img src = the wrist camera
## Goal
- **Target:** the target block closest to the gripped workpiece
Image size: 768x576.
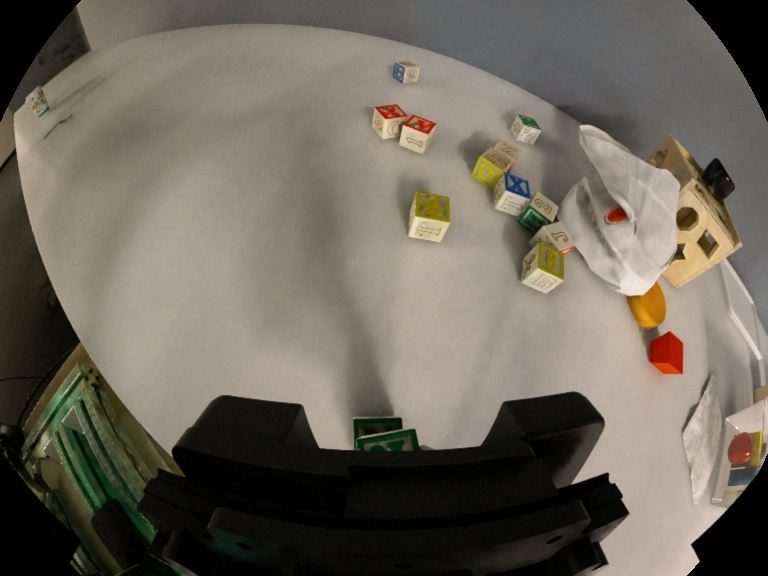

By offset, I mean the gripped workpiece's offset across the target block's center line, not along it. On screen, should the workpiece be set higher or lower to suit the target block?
higher
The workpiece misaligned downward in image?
Yes
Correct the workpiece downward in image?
No
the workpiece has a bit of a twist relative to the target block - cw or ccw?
ccw
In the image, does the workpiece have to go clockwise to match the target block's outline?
Yes.
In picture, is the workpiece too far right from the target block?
Yes
